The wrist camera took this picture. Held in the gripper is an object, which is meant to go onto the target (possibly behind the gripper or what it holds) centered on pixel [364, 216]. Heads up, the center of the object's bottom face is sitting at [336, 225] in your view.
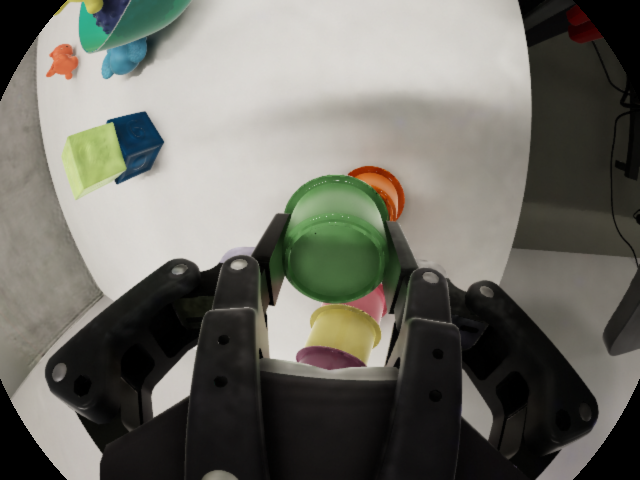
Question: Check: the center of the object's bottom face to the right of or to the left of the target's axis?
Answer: left
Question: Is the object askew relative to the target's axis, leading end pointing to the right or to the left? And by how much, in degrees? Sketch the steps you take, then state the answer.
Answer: Leading end at [336, 225]
30 mm back along its center line: [334, 258]
If it were straight, that would be at [317, 257]
The difference has a component of 16.4 px to the right
At about 2.42 px/mm, that's 16.4 / 2.42 = 6.8 mm
Its rear end leans asin(6.8 / 30) = 13° that way, so its leading end points to the left
=> left, 13°
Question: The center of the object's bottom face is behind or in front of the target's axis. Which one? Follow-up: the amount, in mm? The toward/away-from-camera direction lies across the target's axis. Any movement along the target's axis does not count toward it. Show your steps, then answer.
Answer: Leading end at [336, 225], target at [364, 216]
Gap along the axis ≈ 31.2 mm
Pushed straight on, it lands at [349, 203]
Its miss has a component of 4.6 px toward the viewer
Scale that way ≈ 1.43 px/mm
Offset = 4.6 / 1.43 = 3.2 mm
=> in front, 3.2 mm
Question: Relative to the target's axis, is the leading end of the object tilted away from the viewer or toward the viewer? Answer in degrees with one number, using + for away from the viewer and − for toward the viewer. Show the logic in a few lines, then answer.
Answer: If it were straight, the object would be seen about 31° from end-on
It's seen about 26° from end-on
Its rear end leans 31 - 26 = 5° toward the viewer, so its leading end points away from the viewer
=> 5
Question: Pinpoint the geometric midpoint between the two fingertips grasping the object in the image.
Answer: [335, 233]
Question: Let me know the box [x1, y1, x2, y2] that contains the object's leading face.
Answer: [284, 173, 388, 268]
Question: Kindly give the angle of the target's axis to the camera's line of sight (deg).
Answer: 26°
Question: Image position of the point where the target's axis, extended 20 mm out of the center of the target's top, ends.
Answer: [358, 230]
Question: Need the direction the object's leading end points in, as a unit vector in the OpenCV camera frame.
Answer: [0.08, -0.50, 0.86]
